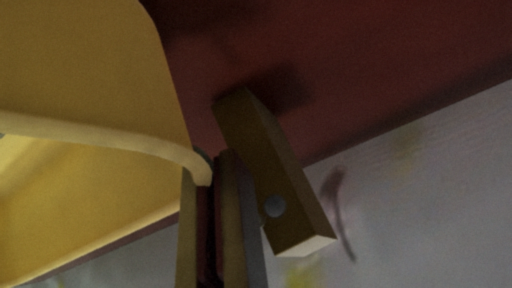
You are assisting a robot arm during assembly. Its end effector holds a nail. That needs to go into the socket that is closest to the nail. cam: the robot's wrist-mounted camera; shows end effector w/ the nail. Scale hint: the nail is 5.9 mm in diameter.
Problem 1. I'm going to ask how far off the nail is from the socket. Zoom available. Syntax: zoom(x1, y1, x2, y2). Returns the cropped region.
zoom(230, 180, 330, 280)
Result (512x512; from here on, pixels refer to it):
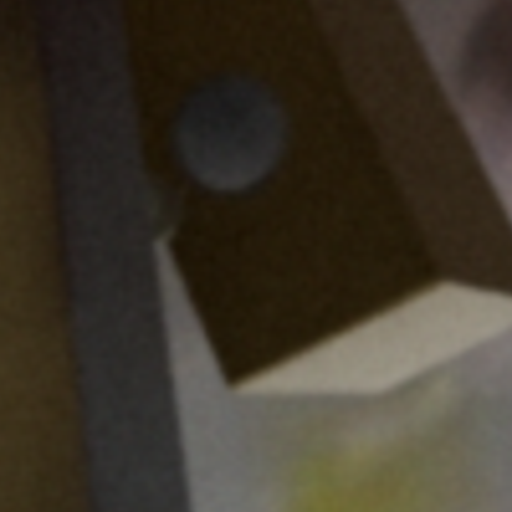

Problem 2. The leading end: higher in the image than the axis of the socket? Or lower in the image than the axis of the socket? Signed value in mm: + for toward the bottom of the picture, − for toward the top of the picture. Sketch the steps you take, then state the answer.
Leading end at (149, 212), socket at (229, 135)
Gap along the axis ≈ 12.6 mm
Pushed straight in, it lands at (200, 224)
Its miss has a component of 93.4 px toward the bottom of the picture
Scale that way ≈ 11.65 px/mm
Offset = 93.4 / 11.65 = 8.0 mm
=> 8.0
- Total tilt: 18°
